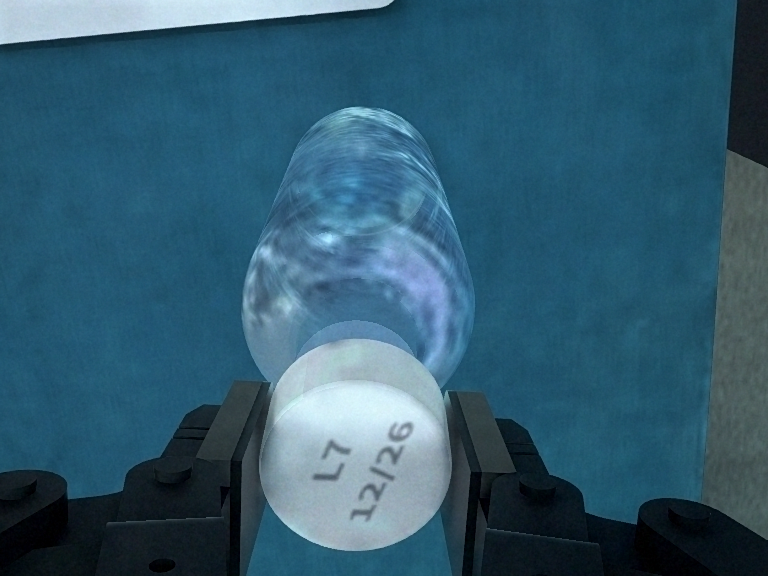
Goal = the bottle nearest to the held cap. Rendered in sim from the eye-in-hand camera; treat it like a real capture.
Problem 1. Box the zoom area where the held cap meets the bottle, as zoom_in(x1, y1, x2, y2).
zoom_in(190, 210, 490, 510)
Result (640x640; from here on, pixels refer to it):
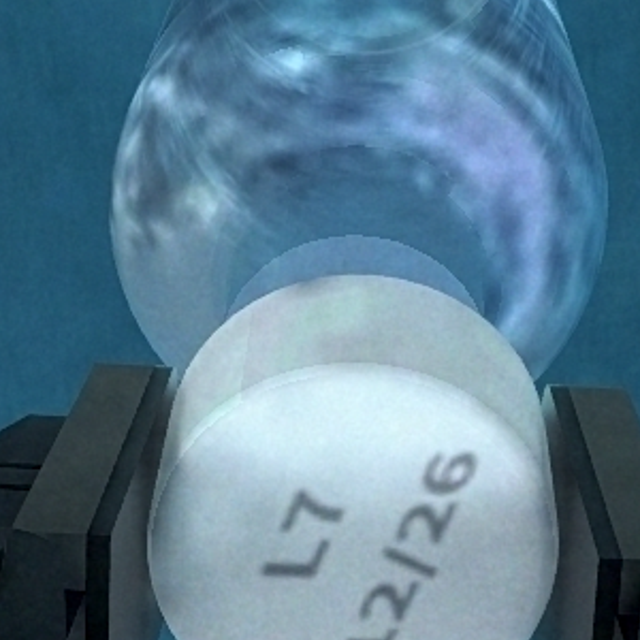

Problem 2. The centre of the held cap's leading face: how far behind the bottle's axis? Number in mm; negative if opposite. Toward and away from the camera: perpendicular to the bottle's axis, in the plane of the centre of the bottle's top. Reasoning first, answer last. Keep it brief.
Leading end at (357, 447), bottle at (354, 361)
Gap along the axis ≈ 20.5 mm
Pushed straight on, it lands at (358, 343)
Its miss has a component of 18.0 px toward the viewer
Scale that way ≈ 9.41 px/mm
Offset = 18.0 / 9.41 = 1.9 mm
So: -1.9

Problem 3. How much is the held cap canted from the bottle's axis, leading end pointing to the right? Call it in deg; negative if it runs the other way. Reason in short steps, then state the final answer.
Leading end at (357, 447)
10 mm back along its center line: (356, 506)
If it were straight, that would be at (356, 509)
The difference has a component of 0.8 px to the left
At about 12.53 px/mm, that's 0.8 / 12.53 = 0.1 mm
Its back end leans asin(0.1 / 10) = 1° that way, so its leading end points to the right
So: 1

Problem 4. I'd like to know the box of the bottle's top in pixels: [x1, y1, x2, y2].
[221, 238, 488, 478]

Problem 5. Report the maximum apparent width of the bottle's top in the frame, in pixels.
272 px

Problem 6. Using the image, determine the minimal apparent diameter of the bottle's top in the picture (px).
240 px

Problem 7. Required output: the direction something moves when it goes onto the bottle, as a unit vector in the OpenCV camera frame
[-0.02, -0.34, 0.94]

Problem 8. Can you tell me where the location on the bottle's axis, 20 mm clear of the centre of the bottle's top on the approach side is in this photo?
(353, 465)

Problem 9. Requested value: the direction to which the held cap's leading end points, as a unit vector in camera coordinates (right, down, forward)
[-0.02, -0.32, 0.95]
